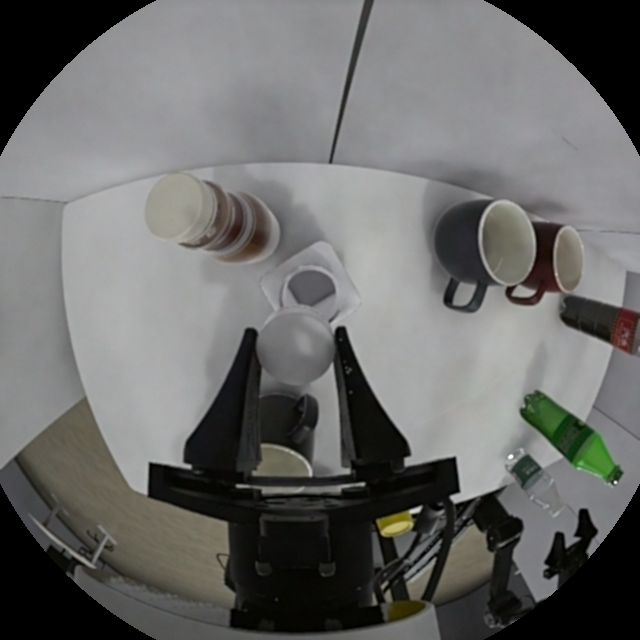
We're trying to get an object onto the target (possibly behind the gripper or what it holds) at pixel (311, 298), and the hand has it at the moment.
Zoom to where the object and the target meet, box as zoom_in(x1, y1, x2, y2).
zoom_in(170, 260, 370, 460)
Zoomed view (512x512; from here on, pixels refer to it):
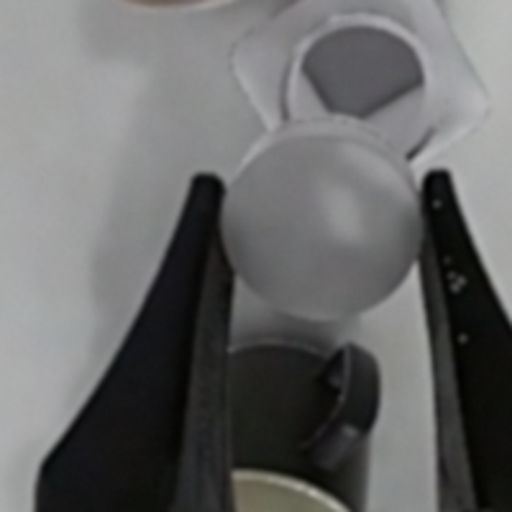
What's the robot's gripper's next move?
Move the object 8.1 mm to the right and 23.0 mm toward the top of the picture. Then guide it straight on.
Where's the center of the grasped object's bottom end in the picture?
(325, 204)
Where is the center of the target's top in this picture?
(361, 98)
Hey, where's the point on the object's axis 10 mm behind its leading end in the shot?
(322, 221)
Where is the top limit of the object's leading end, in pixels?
(323, 113)
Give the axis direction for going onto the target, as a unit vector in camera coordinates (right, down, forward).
[-0.04, -0.25, 0.97]
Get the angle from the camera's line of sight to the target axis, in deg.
9
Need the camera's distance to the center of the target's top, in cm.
13.9 cm
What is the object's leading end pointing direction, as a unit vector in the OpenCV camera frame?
[-0.04, -0.27, 0.96]
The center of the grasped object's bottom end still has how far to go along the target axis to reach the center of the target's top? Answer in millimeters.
Hard to tell when looking along the axis: about 0 to 6 mm. A look from the side would settle it.
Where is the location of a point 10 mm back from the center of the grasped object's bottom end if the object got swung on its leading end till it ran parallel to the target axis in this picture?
(323, 220)
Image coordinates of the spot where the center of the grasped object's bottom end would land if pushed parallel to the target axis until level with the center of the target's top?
(326, 198)
